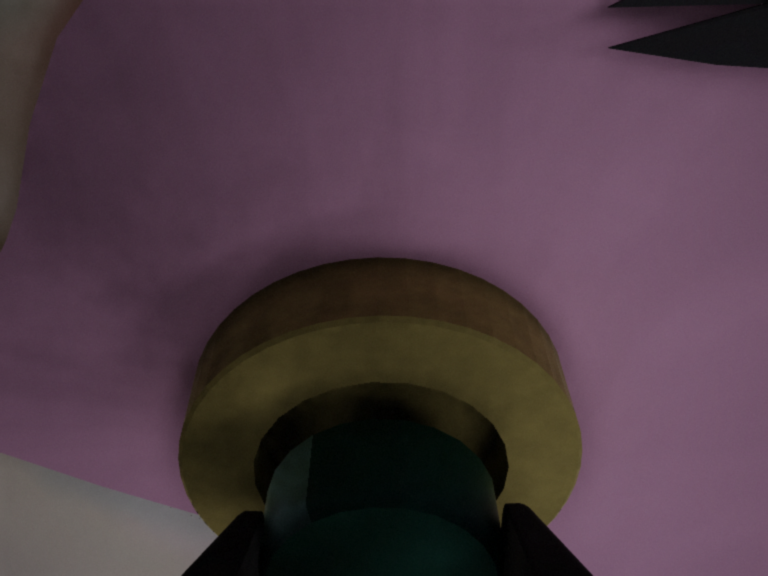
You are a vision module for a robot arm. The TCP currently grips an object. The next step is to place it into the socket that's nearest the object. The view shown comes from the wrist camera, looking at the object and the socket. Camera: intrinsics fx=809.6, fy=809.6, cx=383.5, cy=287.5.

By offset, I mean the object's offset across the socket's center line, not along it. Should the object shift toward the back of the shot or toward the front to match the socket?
Toward the front

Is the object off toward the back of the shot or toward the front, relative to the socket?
Toward the back

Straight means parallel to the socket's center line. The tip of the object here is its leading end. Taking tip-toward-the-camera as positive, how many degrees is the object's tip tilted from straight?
-5 degrees
